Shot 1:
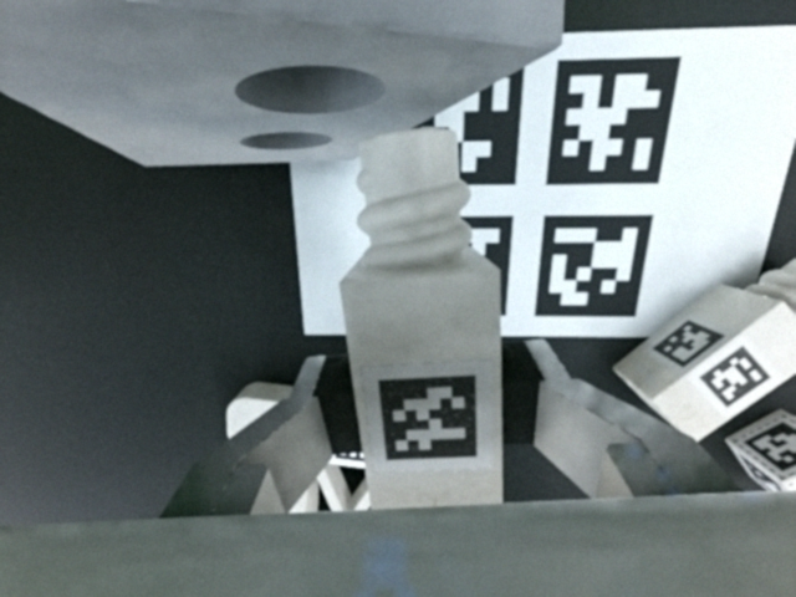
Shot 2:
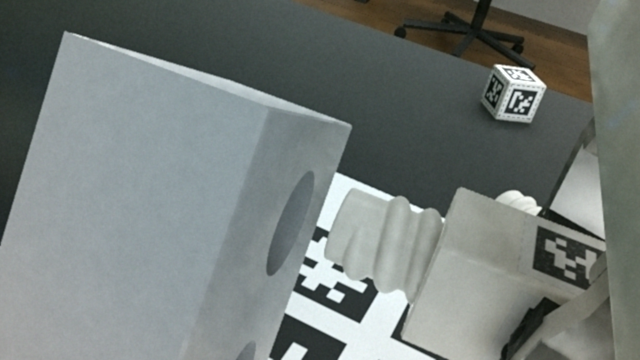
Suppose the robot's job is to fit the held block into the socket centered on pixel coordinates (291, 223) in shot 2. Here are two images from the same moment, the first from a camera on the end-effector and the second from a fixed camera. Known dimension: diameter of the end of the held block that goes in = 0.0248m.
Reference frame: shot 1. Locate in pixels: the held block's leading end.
(407,138)

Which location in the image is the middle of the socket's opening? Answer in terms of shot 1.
(313,94)

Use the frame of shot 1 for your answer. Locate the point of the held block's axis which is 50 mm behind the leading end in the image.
(424,360)

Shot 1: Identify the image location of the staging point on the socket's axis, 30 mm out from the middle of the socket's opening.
(334,257)

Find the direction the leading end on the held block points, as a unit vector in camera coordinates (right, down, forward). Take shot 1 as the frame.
[-0.09, -0.96, -0.27]

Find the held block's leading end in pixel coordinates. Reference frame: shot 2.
(338,222)

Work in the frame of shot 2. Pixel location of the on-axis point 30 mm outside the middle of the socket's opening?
(411,272)

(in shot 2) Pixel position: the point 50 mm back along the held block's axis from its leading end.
(524,298)

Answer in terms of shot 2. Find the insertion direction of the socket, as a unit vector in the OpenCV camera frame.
[-0.91, -0.35, 0.19]

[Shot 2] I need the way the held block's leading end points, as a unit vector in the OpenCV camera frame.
[-0.91, -0.36, 0.17]

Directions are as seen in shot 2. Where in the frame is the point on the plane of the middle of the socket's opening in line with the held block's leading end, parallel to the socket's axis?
(311,211)

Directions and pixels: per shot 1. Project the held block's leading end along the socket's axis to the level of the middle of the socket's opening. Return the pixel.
(404,96)

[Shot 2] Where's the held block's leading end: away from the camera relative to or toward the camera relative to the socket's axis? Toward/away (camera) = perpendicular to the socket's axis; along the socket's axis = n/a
away

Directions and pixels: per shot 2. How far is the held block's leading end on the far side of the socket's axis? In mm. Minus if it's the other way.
17

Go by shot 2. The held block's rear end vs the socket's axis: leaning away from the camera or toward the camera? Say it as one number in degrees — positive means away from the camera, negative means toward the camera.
1

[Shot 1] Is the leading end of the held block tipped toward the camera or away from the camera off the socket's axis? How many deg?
toward, 1°

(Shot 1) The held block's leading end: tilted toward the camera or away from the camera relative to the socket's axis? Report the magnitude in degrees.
toward, 1°

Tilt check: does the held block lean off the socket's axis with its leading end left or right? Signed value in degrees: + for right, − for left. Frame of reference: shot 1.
-1
